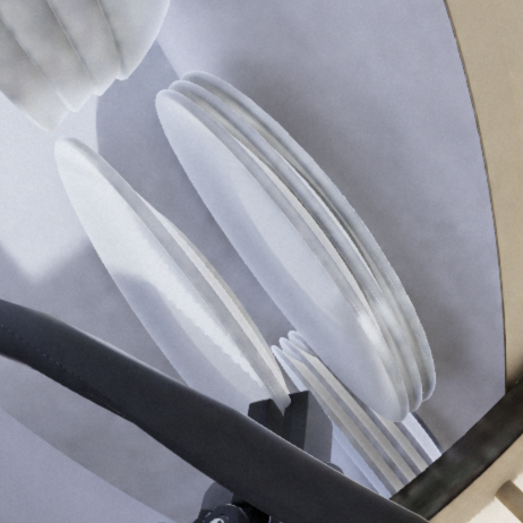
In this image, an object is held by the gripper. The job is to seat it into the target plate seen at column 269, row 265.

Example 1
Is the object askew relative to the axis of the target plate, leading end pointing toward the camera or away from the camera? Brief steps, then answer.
If it were straight, the object would be seen about 92° from end-on
It's seen about 78° from end-on
Its rear end leans 92 - 78 = 14° toward the camera, so its leading end points away from the camera
Answer: Away
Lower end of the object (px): (204, 310)
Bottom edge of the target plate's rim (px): (376, 410)
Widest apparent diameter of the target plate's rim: 386 px
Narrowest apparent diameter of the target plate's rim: 58 px
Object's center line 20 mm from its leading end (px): (173, 332)
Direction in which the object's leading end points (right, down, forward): [0.78, -0.52, 0.34]
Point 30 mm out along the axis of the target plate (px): (225, 297)
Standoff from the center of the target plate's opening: 42.7 mm
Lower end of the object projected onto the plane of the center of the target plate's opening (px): (271, 261)
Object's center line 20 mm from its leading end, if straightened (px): (172, 332)
